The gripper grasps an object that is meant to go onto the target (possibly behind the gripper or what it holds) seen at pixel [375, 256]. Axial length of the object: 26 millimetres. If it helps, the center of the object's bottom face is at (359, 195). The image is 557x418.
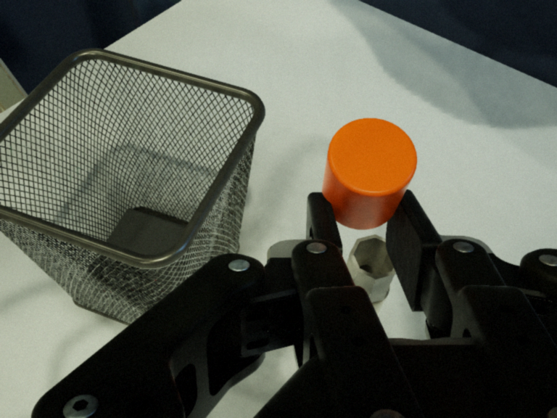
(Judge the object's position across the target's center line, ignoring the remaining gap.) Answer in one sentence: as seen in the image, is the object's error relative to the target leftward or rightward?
Its error is leftward.

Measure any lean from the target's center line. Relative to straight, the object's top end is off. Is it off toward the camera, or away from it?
toward

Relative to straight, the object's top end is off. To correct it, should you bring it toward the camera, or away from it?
away

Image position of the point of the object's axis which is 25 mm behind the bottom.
(372, 156)

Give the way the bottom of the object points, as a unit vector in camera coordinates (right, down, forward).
[0.01, 0.39, 0.92]

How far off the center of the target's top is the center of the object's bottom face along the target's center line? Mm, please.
35.9 mm

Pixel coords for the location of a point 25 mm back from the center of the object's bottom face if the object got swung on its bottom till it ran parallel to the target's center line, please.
(373, 141)

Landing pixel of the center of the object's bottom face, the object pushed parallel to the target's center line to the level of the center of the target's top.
(345, 253)
